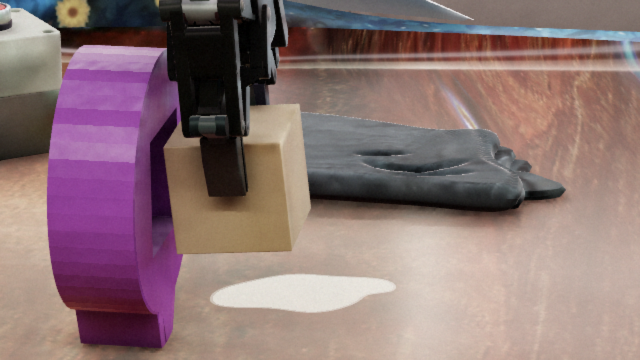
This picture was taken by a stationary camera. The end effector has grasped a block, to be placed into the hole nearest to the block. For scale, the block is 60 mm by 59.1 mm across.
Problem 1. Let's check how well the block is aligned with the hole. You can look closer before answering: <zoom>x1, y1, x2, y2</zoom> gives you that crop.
<zoom>70, 0, 370, 300</zoom>
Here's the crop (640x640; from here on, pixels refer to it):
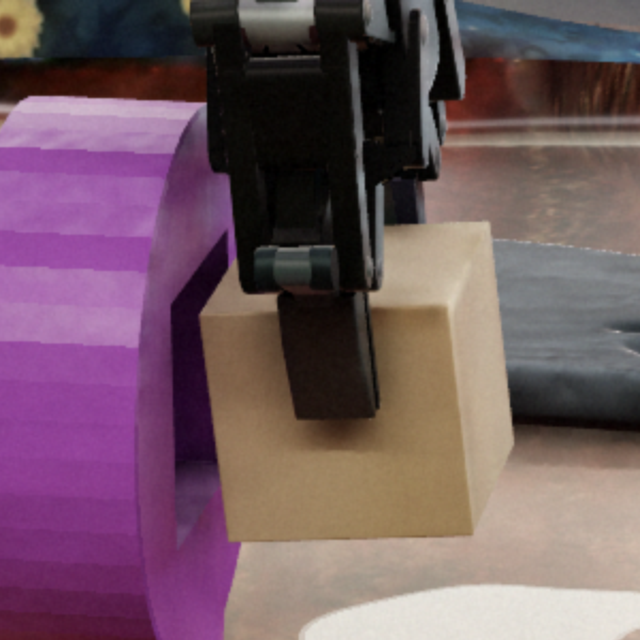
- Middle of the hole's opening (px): (202, 387)
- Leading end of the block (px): (239, 384)
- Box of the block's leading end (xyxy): [197, 229, 278, 544]
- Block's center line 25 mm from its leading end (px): (339, 381)
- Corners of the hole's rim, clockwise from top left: (227, 227), (232, 464), (176, 552), (170, 304)
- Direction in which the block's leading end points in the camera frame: [-0.98, 0.03, 0.19]
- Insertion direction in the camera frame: [-0.99, -0.05, 0.15]
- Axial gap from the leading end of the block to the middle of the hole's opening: 9.0 mm
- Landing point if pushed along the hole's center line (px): (203, 383)
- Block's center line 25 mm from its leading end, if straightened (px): (339, 390)

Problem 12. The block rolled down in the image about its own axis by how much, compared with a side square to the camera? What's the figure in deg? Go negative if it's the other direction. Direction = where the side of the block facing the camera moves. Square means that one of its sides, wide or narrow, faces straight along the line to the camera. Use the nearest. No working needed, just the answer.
+21

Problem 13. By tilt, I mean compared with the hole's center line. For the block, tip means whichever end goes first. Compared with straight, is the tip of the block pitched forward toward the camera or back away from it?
The tip is pitched back away from the camera.

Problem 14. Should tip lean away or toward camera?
toward

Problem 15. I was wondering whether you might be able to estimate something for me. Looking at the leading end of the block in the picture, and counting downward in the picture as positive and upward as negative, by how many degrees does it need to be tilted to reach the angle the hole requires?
-5°

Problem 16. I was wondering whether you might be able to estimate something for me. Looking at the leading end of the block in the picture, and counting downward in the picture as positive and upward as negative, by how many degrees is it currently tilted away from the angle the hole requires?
+5°

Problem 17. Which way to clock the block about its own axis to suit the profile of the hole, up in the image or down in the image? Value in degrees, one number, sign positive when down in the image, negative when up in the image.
-3

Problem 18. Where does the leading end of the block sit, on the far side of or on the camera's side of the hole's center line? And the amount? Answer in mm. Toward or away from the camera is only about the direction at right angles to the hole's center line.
Unclear from this view: probably between 4.0 mm to the camera's side and 7.0 mm to the far side. I'd look again from closer, or from another side.

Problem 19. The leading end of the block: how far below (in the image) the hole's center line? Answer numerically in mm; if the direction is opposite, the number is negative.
-1.0

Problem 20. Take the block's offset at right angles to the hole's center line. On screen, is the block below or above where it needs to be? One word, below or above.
above
